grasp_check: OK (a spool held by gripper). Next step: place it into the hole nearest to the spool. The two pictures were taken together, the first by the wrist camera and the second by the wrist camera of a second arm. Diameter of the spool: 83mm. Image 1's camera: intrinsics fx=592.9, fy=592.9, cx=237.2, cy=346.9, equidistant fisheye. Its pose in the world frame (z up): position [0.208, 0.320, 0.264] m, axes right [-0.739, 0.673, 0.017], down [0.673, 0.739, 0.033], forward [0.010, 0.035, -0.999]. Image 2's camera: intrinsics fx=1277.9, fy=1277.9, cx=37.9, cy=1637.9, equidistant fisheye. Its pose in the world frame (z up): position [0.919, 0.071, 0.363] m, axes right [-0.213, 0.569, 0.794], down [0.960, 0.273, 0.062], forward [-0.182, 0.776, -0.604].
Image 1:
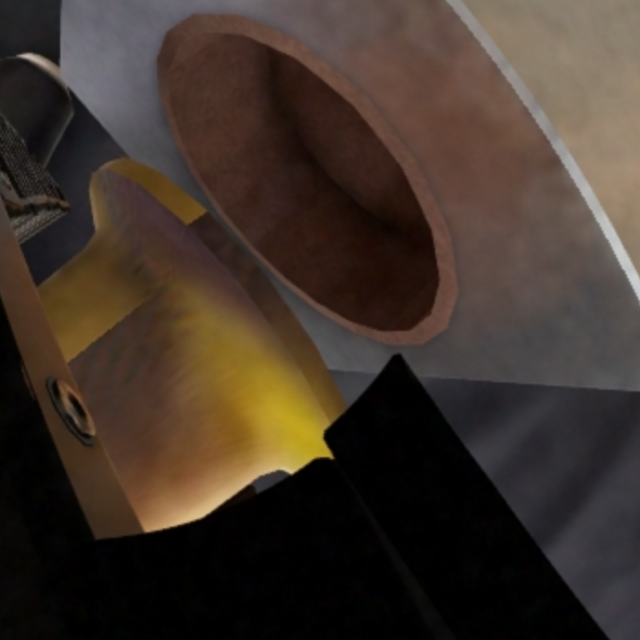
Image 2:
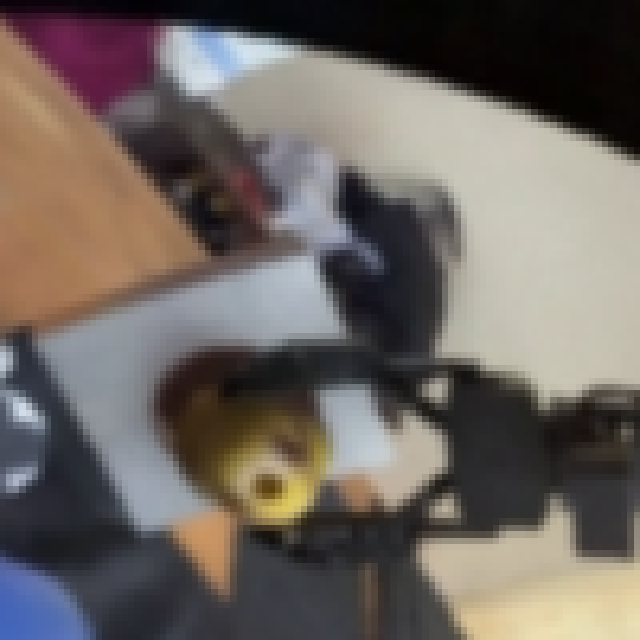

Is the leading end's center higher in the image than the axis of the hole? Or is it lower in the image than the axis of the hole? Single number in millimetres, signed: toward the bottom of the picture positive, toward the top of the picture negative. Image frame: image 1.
11.9
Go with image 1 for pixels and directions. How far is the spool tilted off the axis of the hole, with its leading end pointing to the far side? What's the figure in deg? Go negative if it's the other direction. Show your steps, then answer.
If it were straight, the spool would be seen about 78° from end-on
It's seen about 76° from end-on
Its tail end leans 78 - 76 = 2° to the near side, so its leading end points to the far side
Final answer: 2
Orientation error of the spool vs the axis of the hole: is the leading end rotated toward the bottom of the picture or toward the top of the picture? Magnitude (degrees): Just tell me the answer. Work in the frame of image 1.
4 degrees down
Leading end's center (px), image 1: [219, 326]
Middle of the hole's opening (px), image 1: [288, 194]
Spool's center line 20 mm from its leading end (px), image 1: [145, 383]
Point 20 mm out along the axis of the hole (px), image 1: [226, 247]
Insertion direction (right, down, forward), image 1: [0.72, -0.66, 0.21]
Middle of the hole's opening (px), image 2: [236, 414]
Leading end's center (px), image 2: [252, 447]
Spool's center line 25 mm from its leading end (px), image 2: [256, 457]
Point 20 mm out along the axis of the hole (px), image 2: [239, 423]
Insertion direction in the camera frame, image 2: [0.03, -0.95, 0.31]
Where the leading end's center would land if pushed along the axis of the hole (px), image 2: [246, 430]
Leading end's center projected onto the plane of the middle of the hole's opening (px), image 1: [323, 232]
